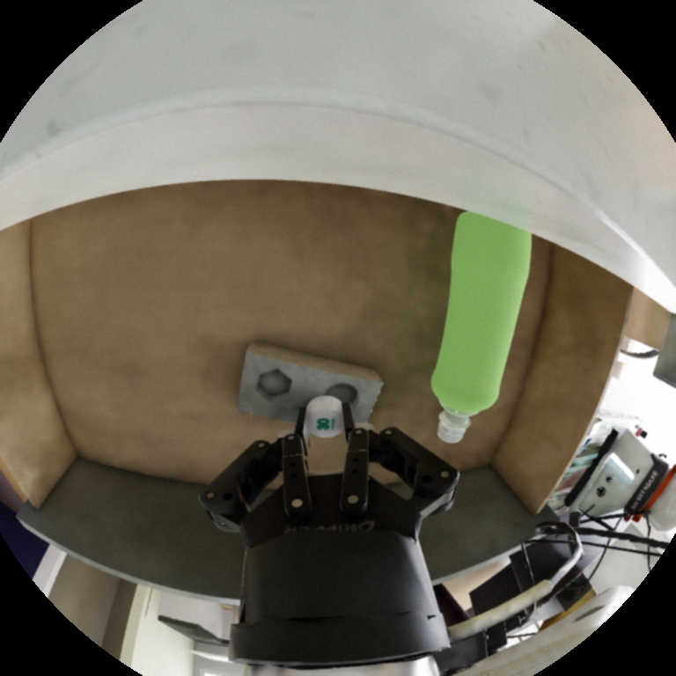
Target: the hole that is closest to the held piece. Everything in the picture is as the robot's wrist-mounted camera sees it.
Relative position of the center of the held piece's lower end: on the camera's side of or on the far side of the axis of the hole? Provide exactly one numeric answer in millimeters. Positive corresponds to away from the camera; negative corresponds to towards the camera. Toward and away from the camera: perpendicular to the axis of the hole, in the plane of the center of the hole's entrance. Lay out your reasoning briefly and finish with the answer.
Leading end at (325, 410), hole at (340, 400)
Gap along the axis ≈ 8.7 mm
Pushed straight in, it lands at (324, 405)
Its miss has a component of 0.9 px away from the camera
Scale that way ≈ 1.03 px/mm
Offset = 0.9 / 1.03 = 0.9 mm
Final answer: 0.9
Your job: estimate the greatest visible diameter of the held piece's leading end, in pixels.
38
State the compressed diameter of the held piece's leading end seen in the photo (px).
29
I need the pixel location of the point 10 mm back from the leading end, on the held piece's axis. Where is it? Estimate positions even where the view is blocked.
(325, 419)
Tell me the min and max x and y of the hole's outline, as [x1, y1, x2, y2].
[321, 383, 359, 415]
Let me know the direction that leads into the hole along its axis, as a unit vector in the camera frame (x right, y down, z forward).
[-0.15, -0.30, 0.94]
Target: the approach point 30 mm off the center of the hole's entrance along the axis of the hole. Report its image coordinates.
(347, 421)
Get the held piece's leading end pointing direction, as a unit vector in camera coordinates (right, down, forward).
[-0.08, -0.41, 0.91]
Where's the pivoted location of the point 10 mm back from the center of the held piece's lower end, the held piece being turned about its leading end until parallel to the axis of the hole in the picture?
(326, 417)
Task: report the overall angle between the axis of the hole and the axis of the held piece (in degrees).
7
